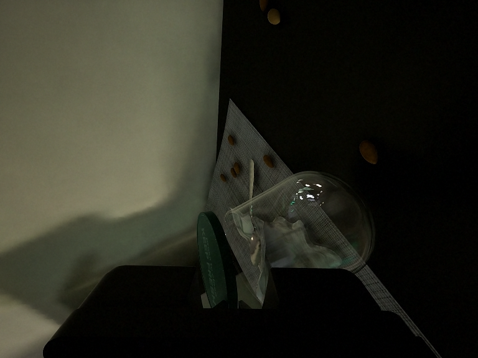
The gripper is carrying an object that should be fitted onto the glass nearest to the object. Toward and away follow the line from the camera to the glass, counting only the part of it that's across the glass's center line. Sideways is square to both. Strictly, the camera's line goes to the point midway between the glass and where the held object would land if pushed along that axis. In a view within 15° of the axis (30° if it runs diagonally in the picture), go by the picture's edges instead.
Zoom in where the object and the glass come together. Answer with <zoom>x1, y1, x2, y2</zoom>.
<zoom>140, 188, 310, 358</zoom>
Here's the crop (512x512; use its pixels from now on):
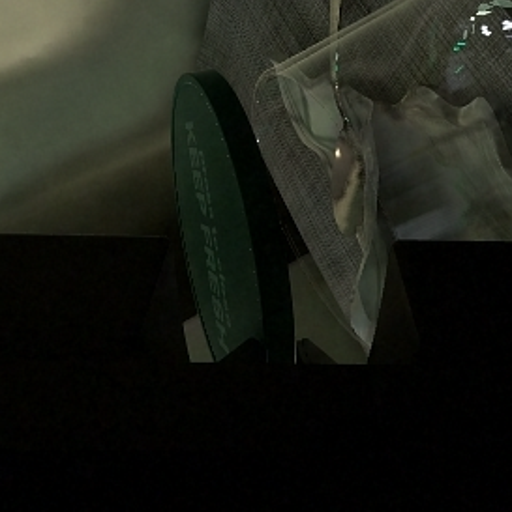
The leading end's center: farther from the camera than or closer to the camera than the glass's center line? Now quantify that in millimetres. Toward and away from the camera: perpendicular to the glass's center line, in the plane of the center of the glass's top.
Farther, 31 mm
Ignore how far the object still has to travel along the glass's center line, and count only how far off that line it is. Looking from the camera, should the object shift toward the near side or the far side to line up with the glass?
Near side
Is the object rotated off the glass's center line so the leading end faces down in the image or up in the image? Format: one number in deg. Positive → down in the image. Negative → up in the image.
10.8
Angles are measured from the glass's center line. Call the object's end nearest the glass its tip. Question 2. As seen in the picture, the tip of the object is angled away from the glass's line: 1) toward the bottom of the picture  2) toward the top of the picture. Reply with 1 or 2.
1
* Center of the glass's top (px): x=318, y=208
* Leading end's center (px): x=232, y=226
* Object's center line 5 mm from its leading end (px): x=214, y=231
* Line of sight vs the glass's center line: 70.1°
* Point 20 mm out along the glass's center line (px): x=243, y=247
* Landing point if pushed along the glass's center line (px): x=275, y=205
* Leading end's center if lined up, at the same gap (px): x=268, y=234
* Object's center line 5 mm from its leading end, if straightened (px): x=215, y=234
